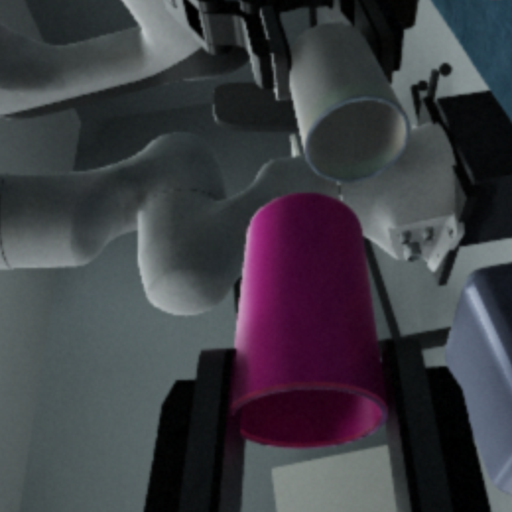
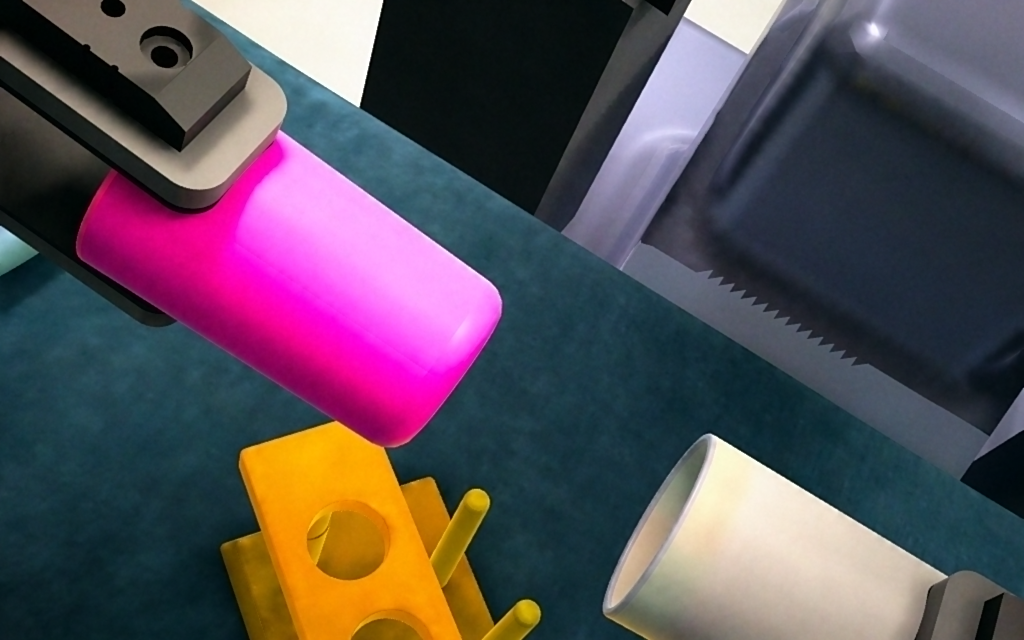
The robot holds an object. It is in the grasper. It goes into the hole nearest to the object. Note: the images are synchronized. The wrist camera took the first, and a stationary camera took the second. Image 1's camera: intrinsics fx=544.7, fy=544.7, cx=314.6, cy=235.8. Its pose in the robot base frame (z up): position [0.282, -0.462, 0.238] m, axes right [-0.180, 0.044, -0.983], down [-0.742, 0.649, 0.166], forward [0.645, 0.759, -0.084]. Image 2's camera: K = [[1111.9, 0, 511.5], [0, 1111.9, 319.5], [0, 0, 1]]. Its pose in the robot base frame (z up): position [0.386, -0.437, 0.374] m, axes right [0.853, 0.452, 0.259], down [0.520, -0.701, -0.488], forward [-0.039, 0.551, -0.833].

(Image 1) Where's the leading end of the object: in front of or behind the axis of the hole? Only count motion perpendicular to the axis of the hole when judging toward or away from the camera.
in front

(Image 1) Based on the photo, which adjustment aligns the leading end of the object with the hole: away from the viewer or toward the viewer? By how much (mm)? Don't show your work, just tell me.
away, 15 mm

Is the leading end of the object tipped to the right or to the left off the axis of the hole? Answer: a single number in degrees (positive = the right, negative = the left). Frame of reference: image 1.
9

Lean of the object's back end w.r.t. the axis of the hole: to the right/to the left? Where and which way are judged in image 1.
left
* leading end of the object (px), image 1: (304, 224)
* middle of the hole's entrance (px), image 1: (358, 143)
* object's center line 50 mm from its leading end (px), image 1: (310, 407)
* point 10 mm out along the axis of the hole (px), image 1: (365, 162)
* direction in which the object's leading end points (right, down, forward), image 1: [-0.04, -0.77, 0.64]
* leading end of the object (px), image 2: (455, 378)
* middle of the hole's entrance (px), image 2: (656, 522)
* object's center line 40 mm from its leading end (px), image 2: (236, 219)
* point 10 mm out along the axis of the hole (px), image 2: (606, 491)
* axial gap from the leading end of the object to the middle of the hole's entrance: 41 mm
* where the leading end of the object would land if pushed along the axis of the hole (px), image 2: (689, 521)
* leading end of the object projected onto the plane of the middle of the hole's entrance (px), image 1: (281, 129)

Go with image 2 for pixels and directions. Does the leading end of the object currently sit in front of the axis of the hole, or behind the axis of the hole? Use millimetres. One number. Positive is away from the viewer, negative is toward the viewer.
-26

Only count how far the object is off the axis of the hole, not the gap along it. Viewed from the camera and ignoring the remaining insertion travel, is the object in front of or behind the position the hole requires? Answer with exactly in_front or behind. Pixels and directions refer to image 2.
in_front

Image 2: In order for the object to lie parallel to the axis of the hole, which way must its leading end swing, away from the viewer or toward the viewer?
toward

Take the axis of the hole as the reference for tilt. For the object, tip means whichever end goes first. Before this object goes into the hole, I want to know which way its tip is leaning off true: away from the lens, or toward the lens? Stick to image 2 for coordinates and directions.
Away from the lens
